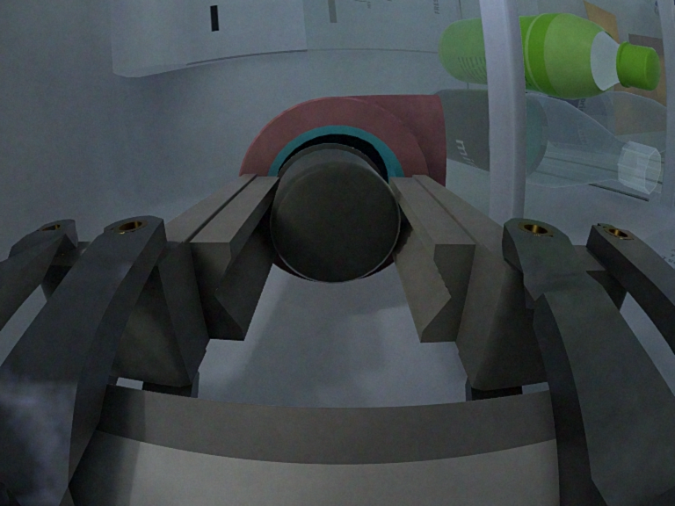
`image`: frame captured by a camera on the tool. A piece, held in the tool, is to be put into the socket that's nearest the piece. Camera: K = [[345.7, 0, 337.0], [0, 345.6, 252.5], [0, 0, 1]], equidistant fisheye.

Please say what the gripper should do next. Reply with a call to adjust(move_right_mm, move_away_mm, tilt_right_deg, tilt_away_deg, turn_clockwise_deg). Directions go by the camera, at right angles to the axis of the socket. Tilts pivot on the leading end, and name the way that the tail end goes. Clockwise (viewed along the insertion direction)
adjust(2.4, -0.2, -1, 0, 0)
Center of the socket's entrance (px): (336, 197)
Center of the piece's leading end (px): (329, 200)
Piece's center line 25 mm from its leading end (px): (336, 227)
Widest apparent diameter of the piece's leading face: 115 px
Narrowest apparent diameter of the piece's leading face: 109 px
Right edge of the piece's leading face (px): (385, 186)
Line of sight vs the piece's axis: 17.0°
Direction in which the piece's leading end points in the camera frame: [-0.09, -0.42, 0.90]
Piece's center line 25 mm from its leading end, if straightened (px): (335, 227)
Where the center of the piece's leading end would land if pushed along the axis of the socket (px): (329, 199)
